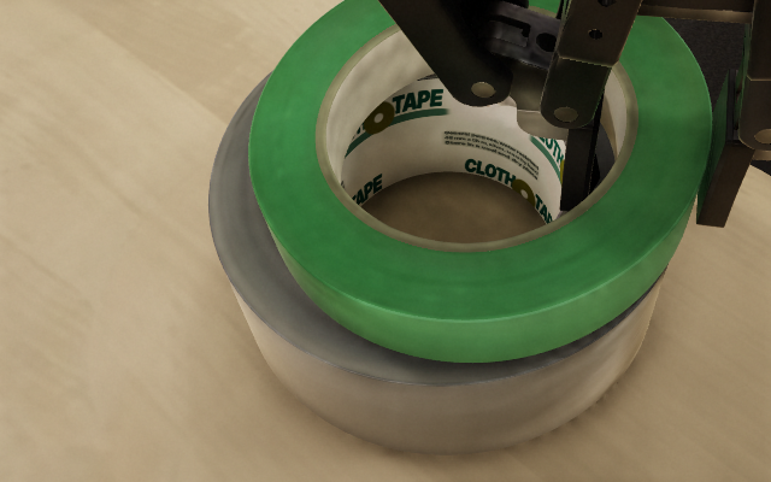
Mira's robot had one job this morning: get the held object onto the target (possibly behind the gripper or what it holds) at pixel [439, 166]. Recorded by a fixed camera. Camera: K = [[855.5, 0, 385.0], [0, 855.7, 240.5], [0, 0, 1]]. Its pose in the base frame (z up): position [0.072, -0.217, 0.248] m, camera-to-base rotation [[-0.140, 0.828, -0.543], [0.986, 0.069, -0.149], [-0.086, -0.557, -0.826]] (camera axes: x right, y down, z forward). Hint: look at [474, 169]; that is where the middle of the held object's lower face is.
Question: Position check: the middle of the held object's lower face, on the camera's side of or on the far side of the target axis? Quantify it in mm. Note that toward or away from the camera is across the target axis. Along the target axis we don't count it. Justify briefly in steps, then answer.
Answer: Leading end at [474, 169], target at [439, 166]
Gap along the axis ≈ 8.1 mm
Pushed straight on, it lands at [474, 187]
Its miss has a component of 21.6 px towards the camera
Scale that way ≈ 2.7 px/mm
Offset = 21.6 / 2.7 = 8.0 mm
Final answer: camera's side, 8.0 mm
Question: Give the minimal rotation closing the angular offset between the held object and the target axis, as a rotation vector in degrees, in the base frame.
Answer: [-2, -5, 0]
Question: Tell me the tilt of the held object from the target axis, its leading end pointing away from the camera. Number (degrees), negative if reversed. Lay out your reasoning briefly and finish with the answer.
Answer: If it were straight, the held object would be seen about 39° from end-on
It's seen about 34° from end-on
Its rear end leans 39 - 34 = 5° towards the camera, so its leading end points away from the camera
Final answer: 5
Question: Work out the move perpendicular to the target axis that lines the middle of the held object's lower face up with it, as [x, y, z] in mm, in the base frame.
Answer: [-6.8, -10.7, 0.0]
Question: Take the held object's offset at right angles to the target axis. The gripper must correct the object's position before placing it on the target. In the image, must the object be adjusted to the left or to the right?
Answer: To the left
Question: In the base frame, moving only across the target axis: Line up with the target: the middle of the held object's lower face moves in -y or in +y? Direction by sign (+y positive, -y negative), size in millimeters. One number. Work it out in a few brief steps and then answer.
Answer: Move right ≈ -9.8 mm, along [-0.12, 0.99, 0.00]
Move away from the camera ≈ 8.0 mm, along [-0.99, -0.12, 0.00]
y: -9.8 × 0.99 + 8.0 × -0.12 = -10.7 mm
Final answer: -10.7
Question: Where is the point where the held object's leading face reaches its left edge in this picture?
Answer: [269, 181]
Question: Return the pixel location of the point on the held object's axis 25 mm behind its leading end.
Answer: [470, 115]
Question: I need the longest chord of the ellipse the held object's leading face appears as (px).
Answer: 426 px
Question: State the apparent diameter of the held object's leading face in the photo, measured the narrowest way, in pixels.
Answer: 344 px
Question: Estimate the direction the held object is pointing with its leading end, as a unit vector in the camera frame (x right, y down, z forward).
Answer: [0.13, 0.49, 0.86]
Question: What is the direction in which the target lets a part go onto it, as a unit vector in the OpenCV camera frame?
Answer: [0.09, 0.56, 0.83]
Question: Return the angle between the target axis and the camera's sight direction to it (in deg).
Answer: 39 deg
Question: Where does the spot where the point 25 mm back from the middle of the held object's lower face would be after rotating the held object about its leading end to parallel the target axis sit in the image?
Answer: [474, 109]
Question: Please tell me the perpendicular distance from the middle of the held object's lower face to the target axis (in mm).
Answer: 12.7 mm
